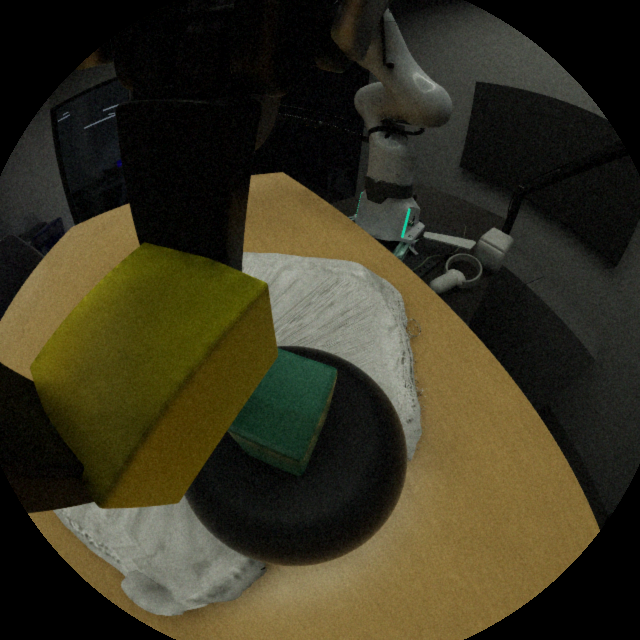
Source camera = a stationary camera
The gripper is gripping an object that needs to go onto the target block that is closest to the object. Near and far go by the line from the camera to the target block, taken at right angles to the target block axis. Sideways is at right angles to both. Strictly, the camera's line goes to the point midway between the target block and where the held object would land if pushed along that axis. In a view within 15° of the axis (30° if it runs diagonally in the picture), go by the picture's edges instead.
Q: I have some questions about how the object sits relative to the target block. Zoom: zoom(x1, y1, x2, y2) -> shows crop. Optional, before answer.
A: zoom(30, 210, 400, 580)
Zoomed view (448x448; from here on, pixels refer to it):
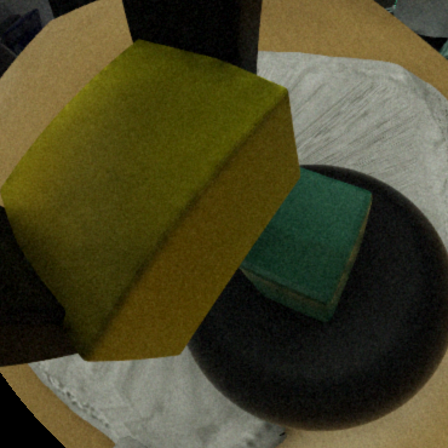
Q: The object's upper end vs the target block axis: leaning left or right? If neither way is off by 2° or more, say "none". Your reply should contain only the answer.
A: Left
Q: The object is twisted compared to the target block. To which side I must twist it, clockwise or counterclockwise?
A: Counterclockwise
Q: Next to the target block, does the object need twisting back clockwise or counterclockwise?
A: counterclockwise
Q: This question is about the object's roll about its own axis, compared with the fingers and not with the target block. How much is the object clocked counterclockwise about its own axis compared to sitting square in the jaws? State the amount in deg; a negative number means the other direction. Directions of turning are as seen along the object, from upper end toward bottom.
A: -8
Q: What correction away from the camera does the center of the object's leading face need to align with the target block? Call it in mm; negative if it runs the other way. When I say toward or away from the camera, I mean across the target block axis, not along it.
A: 5
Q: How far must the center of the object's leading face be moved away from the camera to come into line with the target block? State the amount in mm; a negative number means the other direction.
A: 5
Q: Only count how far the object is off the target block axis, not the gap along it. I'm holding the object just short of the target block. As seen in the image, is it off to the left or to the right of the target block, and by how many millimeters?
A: To the left, 25 mm
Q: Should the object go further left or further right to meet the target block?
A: right
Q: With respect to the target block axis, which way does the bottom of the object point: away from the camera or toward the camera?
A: Away
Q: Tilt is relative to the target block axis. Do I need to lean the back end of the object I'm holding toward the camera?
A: No.
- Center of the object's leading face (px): [174, 214]
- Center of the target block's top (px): [305, 224]
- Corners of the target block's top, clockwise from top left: [291, 161], [373, 190], [327, 303], [230, 259]
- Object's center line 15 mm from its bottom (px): [126, 170]
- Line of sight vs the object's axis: 34°
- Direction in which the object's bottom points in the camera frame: [-0.07, 0.59, 0.81]
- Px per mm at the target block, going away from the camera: 3.2
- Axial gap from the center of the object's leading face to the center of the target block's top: 34 mm
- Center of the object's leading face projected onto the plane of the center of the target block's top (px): [230, 276]
